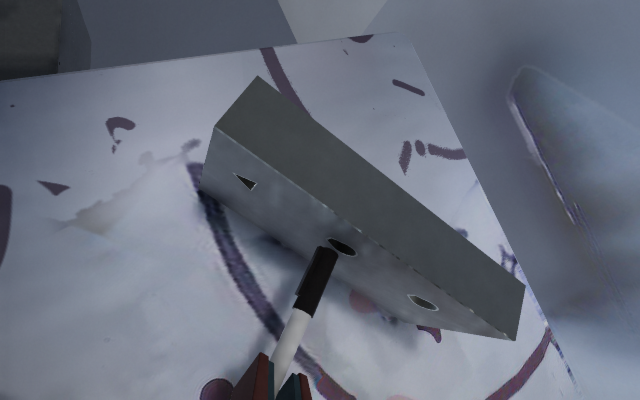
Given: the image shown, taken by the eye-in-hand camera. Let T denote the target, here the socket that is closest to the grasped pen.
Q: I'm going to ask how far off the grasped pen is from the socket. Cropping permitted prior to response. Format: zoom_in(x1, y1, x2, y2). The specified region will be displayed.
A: zoom_in(260, 190, 410, 340)
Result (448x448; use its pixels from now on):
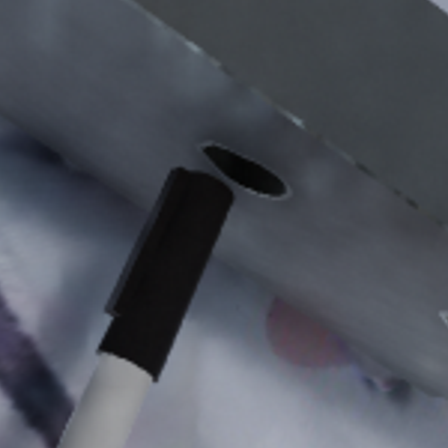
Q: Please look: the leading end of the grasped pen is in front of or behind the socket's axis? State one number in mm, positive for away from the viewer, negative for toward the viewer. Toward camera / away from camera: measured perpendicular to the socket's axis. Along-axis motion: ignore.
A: -2.2
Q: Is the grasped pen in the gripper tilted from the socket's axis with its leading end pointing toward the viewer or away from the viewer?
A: away
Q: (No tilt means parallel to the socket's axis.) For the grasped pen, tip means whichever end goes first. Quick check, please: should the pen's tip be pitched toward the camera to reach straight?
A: Yes
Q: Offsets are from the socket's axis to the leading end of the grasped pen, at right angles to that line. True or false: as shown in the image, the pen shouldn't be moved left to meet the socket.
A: True
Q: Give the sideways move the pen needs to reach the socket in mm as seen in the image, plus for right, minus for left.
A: +5.3 mm
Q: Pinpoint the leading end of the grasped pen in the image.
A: (205, 180)
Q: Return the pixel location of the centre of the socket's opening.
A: (244, 171)
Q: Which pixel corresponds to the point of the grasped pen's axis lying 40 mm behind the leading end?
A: (104, 400)
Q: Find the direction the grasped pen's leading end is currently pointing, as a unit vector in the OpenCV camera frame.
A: [0.41, -0.77, 0.49]
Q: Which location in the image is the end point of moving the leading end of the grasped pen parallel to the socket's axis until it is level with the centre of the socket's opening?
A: (219, 154)
